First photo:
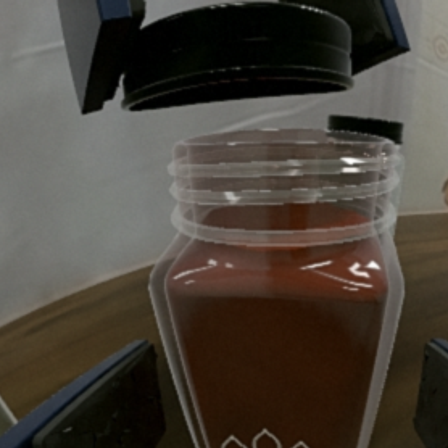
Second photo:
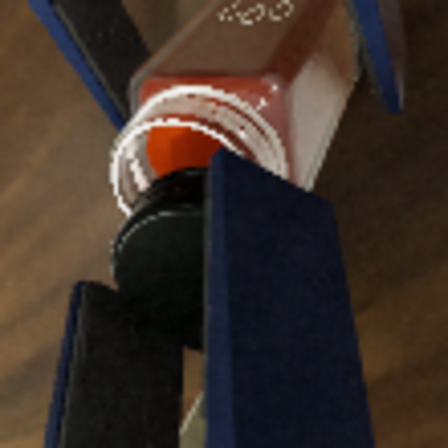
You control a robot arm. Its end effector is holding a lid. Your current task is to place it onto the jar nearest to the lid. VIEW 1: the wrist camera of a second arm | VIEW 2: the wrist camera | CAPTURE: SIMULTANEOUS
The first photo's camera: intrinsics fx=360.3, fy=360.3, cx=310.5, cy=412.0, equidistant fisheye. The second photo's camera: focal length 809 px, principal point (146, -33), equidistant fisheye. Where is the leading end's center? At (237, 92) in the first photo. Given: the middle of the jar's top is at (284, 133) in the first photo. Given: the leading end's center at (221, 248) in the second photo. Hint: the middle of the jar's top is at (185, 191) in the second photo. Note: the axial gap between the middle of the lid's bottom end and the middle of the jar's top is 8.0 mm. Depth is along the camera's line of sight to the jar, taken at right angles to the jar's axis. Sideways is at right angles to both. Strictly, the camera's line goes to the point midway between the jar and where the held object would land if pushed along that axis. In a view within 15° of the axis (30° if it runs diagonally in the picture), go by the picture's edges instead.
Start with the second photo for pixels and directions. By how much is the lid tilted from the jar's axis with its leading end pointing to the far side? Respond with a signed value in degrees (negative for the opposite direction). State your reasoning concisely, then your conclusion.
If it were straight, the lid would be seen about 41° from end-on
It's seen about 41° from end-on
Its tail end leans 41 - 41 = 0°
Answer: 0

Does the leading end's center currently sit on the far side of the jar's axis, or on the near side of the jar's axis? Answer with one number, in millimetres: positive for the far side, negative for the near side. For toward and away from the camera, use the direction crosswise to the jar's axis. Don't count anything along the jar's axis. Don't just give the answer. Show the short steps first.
The second photo: leading end at (221, 248), jar at (185, 191)
The first photo: leading end at (237, 92), jar at (284, 133)
Let g be the gap along the axis, d the offset away from the second photo's camera, and s the offset to the right in the second photo
s ≈ 13.0 mm
In the second photo it looks 5.8 mm out along the axis: 0.62 g + 0.78 d - 0.05 s = 5.8
In the first photo it looks 8.6 mm out along the axis: 1.0 g + 0.05 d + 0.04 s = 8.6
Solving: g = 8.0 mm, d = 1.9 mm
Answer: 1.9

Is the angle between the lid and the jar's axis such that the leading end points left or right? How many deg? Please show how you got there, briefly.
Leading end at (221, 248)
10 mm back along its center line: (207, 278)
If it were straight, that would be at (205, 276)
The difference has a component of 2.7 px right
At about 5.02 px/mm, that's 2.7 / 5.02 = 0.5 mm
Its tail end leans asin(0.5 / 10) = 3° that way, so its leading end points left
Answer: Left, 3 degrees

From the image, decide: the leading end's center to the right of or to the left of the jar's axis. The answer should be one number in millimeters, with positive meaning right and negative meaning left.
13.0
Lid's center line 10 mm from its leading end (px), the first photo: (235, 44)
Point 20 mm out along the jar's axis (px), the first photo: (287, 21)
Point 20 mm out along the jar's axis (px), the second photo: (148, 242)
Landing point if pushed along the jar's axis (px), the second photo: (233, 227)
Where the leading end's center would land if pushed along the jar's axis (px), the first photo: (238, 131)

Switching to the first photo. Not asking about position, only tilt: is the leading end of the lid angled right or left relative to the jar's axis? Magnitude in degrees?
Right, 2 degrees

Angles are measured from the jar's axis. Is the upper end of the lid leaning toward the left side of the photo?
Yes
